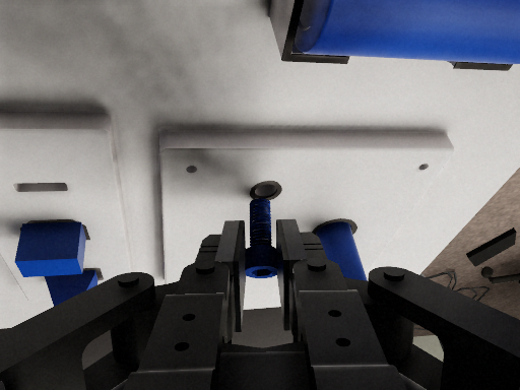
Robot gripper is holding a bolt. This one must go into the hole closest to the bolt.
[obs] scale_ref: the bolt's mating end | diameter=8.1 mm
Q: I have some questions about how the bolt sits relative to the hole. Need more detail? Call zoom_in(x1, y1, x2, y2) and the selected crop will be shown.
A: zoom_in(190, 130, 330, 270)
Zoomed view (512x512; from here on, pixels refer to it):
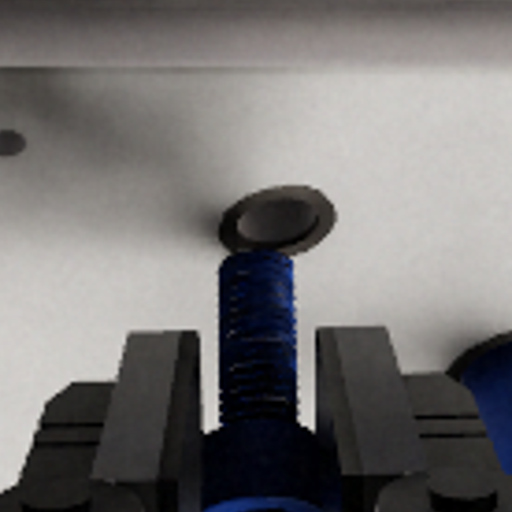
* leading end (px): (255, 265)
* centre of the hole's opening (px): (277, 224)
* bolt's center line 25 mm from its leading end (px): (261, 488)
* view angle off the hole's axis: 53 deg
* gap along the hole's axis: 3.8 mm
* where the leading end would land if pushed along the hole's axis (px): (250, 236)

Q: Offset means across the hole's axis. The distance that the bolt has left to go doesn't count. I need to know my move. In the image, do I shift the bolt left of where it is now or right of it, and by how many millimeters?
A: Right of it, 3.1 mm

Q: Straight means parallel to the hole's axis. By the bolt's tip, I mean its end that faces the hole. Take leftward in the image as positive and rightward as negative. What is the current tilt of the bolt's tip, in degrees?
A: -8°

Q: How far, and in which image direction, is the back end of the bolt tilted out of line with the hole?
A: 8° to the left

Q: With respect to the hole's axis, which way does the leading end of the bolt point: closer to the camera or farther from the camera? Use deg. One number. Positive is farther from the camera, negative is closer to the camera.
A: -5

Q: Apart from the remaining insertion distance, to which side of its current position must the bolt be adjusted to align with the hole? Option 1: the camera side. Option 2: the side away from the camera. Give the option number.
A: 1

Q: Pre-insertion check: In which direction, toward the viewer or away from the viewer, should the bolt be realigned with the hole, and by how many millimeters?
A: Toward the viewer, 1.3 mm
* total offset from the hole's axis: 3.4 mm
